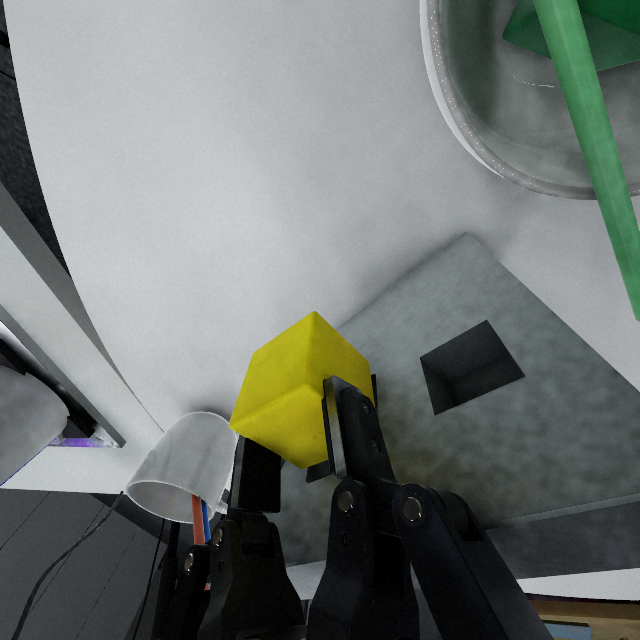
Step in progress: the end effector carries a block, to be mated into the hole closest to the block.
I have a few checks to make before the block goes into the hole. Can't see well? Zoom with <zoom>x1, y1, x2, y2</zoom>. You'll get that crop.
<zoom>240, 320, 440, 520</zoom>
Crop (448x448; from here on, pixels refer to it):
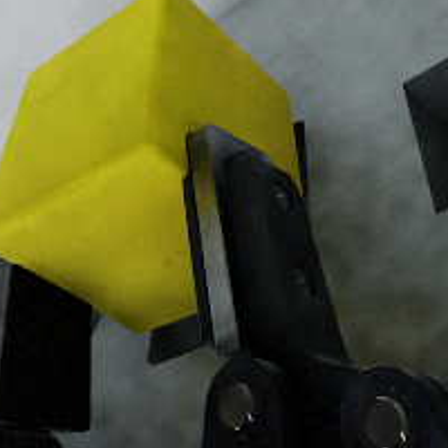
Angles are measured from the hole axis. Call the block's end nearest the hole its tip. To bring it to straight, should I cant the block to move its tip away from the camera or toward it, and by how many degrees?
Tip toward the camera, 8°
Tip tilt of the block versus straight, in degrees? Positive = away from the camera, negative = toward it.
+8°
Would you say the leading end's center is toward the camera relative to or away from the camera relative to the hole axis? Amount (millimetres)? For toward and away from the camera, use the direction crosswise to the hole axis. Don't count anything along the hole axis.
0.0 mm
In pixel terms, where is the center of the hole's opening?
(229, 236)
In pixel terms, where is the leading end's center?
(219, 209)
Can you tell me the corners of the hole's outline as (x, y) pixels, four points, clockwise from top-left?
(173, 193), (304, 117), (315, 302), (145, 370)
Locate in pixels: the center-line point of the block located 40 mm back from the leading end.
(106, 124)
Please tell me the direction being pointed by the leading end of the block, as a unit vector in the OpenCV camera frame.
[0.66, 0.62, 0.43]
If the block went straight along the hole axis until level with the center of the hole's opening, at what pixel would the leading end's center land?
(238, 222)
